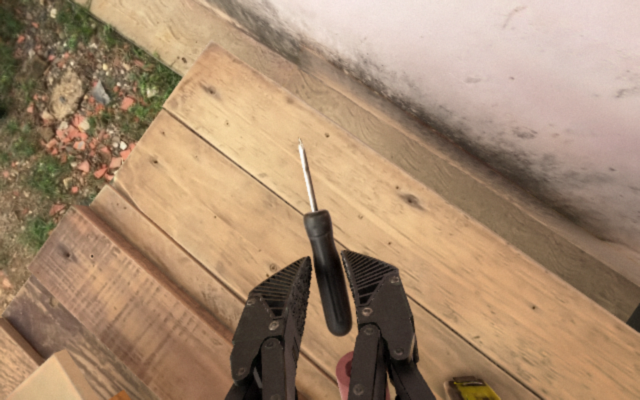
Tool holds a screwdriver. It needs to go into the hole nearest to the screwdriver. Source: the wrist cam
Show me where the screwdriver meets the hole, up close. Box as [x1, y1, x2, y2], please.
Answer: [290, 220, 470, 400]
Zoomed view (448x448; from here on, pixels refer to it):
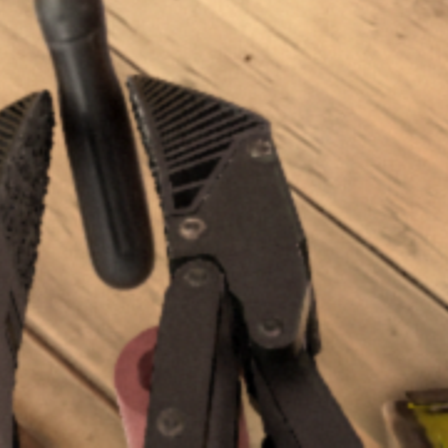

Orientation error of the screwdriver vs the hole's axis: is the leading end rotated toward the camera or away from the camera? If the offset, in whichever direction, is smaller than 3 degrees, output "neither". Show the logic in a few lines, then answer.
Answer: If it were straight, the screwdriver would be seen about 52° from end-on
It's seen about 61° from end-on
Its back end leans 61 - 52 = 9° away from the camera, so its leading end points toward the camera
Answer: toward

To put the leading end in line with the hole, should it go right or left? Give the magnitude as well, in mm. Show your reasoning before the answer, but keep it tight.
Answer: Leading end at (129, 284), hole at (173, 367)
Gap along the axis ≈ 30.1 mm
Pushed straight in, it lands at (148, 370)
Its miss has a component of 24.7 px left
Scale that way ≈ 3.39 px/mm
Offset = 24.7 / 3.39 = 7.3 mm
Answer: right, 7.3 mm

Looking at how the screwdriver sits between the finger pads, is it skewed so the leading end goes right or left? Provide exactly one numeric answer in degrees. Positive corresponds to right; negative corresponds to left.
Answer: 1

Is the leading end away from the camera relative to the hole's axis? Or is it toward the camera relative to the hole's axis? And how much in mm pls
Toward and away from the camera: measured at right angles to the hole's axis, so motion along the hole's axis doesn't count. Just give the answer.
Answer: away, 0.9 mm
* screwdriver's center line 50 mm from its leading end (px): (93, 117)
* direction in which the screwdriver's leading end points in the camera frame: [0.20, 0.98, 0.07]
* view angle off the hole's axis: 46 degrees
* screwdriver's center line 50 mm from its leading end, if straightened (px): (94, 128)
